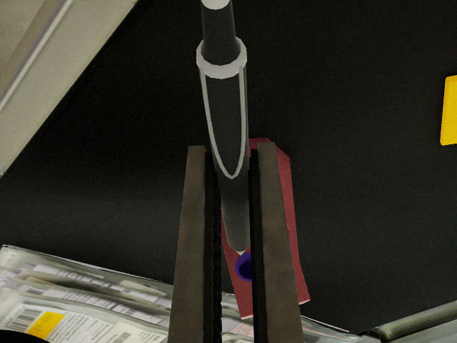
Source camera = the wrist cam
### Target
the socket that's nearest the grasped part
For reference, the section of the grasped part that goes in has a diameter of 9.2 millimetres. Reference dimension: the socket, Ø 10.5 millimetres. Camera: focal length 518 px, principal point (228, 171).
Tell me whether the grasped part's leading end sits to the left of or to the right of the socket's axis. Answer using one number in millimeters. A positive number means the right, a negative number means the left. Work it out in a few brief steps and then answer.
Leading end at (240, 254), socket at (249, 266)
Gap along the axis ≈ 7.6 mm
Pushed straight in, it lands at (241, 256)
Its miss has a component of 8.3 px to the left
Scale that way ≈ 2.37 px/mm
Offset = 8.3 / 2.37 = 3.5 mm
Answer: -3.5
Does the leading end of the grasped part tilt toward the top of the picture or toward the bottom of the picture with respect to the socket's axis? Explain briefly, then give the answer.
Leading end at (240, 254)
50 mm back along its center line: (236, 209)
If it were straight, that would be at (237, 233)
The difference has a component of 23.9 px toward the top of the picture
At about 3.08 px/mm, that's 23.9 / 3.08 = 7.8 mm
Its rear end leans asin(7.8 / 50) = 9° that way, so its leading end points toward the bottom of the picture
Answer: down
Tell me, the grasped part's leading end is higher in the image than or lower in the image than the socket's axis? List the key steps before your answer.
Leading end at (240, 254), socket at (249, 266)
Gap along the axis ≈ 7.6 mm
Pushed straight in, it lands at (241, 256)
Its miss has a component of 10.0 px toward the top of the picture
Scale that way ≈ 2.39 px/mm
Offset = 10.0 / 2.39 = 4.2 mm
Answer: higher
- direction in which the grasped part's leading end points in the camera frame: [0.05, 0.43, 0.90]
